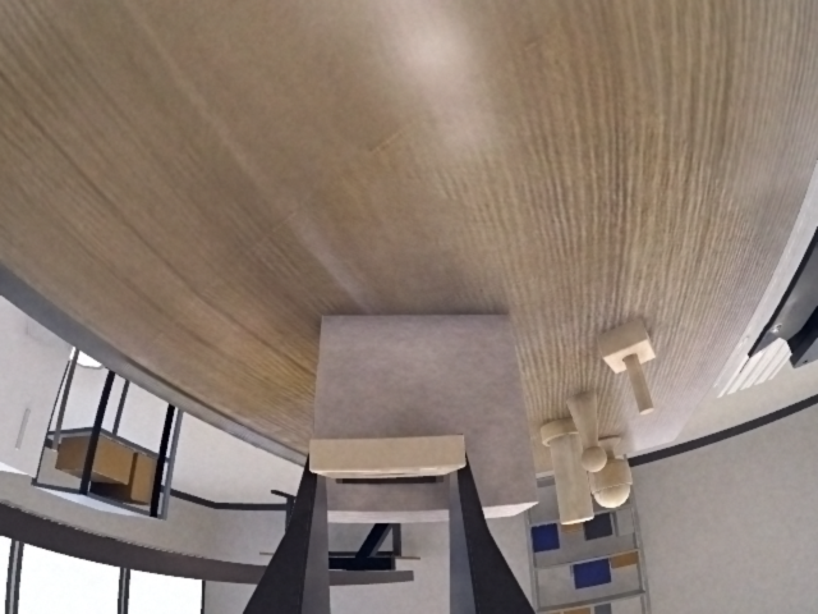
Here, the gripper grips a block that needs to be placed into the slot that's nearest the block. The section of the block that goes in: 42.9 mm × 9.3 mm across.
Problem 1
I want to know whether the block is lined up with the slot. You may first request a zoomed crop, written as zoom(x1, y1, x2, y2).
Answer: zoom(310, 340, 500, 530)
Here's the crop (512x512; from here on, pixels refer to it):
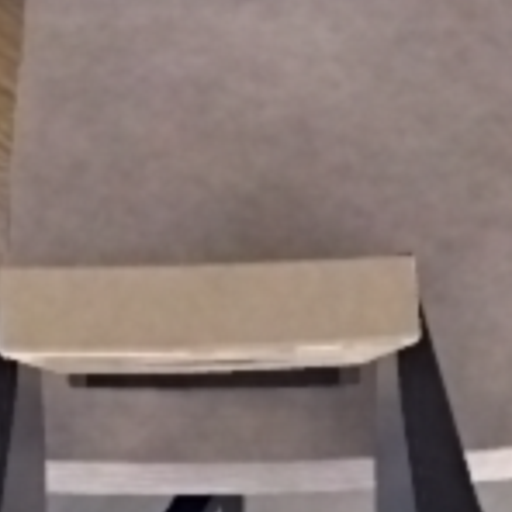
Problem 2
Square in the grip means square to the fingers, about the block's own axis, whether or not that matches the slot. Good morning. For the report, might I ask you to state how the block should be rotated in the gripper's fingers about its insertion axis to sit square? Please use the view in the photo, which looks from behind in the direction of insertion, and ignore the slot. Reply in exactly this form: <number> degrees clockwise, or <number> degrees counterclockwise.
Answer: 2 degrees clockwise
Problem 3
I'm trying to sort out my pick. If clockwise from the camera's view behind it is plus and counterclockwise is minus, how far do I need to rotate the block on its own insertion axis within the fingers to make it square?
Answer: 2°
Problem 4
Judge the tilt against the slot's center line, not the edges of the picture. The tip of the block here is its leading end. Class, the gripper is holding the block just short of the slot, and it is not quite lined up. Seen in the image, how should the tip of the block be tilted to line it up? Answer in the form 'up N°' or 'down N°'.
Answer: down 10°
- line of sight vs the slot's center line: 13°
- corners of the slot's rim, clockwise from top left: (69, 324), (357, 322), (361, 385), (67, 387)
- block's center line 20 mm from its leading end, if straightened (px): (209, 299)
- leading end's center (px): (210, 338)
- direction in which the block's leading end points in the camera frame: [-0.05, 0.43, 0.90]
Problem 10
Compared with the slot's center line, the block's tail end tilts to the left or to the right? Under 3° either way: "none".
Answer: none
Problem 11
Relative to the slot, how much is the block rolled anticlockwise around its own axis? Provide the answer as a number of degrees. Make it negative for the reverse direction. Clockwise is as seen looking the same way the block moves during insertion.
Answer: 1
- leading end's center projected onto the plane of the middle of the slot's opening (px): (210, 360)
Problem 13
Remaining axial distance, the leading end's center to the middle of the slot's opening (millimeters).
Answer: Can't tell exactly from nearly end-on: about 4 to 23 mm. A look from the side would help.
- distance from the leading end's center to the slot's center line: 0.7 mm
